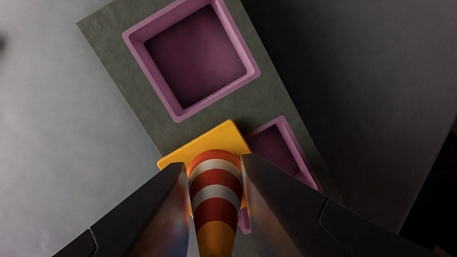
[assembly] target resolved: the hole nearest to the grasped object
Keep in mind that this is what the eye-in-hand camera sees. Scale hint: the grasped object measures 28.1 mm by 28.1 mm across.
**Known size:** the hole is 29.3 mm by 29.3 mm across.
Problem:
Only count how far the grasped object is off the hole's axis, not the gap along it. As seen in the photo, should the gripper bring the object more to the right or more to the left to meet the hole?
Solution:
It should bring it more to the right.
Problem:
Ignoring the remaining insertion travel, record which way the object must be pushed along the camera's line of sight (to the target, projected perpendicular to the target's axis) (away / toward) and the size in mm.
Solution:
Away, 6.3 mm
